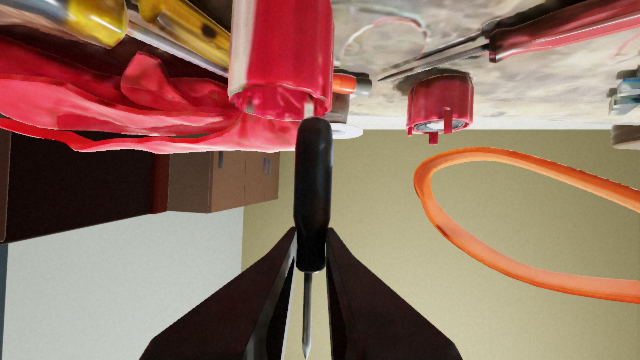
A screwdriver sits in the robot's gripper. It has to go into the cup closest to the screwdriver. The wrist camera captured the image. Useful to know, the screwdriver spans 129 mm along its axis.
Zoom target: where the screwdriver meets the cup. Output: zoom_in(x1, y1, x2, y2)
zoom_in(110, 20, 400, 310)
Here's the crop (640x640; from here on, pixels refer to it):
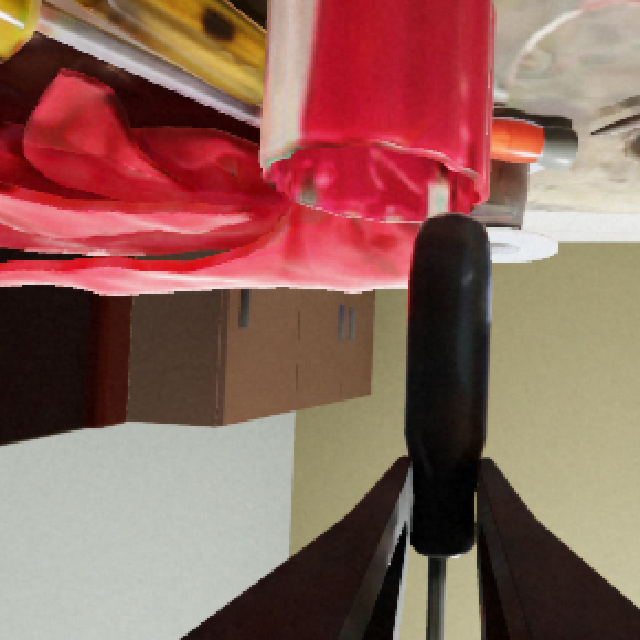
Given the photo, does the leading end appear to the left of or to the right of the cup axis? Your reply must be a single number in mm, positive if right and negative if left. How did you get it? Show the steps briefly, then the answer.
Leading end at [453, 217], cup at [379, 191]
Gap along the axis ≈ 2.8 mm
Pushed straight in, it lands at [453, 206]
Its miss has a component of 74.6 px right
Scale that way ≈ 4.22 px/mm
Offset = 74.6 / 4.22 = 17.7 mm
Answer: 17.7
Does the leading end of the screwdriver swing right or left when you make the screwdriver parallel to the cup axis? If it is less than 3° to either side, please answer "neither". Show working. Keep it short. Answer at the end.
Leading end at [453, 217]
50 mm back along its center line: [447, 419]
If it were straight, that would be at [445, 419]
The difference has a component of 1.7 px right
At about 4.05 px/mm, that's 1.7 / 4.05 = 0.4 mm
Its tail end leans asin(0.4 / 50) = 0° that way
Answer: neither
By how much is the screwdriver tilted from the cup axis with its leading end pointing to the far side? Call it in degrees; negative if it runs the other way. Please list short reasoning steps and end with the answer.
If it were straight, the screwdriver would be seen about 73° from end-on
It's seen about 73° from end-on
Its tail end leans 73 - 73 = 0°
Answer: 0
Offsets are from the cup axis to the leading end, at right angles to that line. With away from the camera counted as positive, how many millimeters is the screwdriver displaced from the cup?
6.7 mm
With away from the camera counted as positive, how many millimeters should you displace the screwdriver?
-6.7 mm
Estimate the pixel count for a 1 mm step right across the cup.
4.4
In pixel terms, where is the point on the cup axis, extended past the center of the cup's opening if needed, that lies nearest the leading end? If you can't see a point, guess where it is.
[378, 203]
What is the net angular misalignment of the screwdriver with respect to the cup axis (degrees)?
1
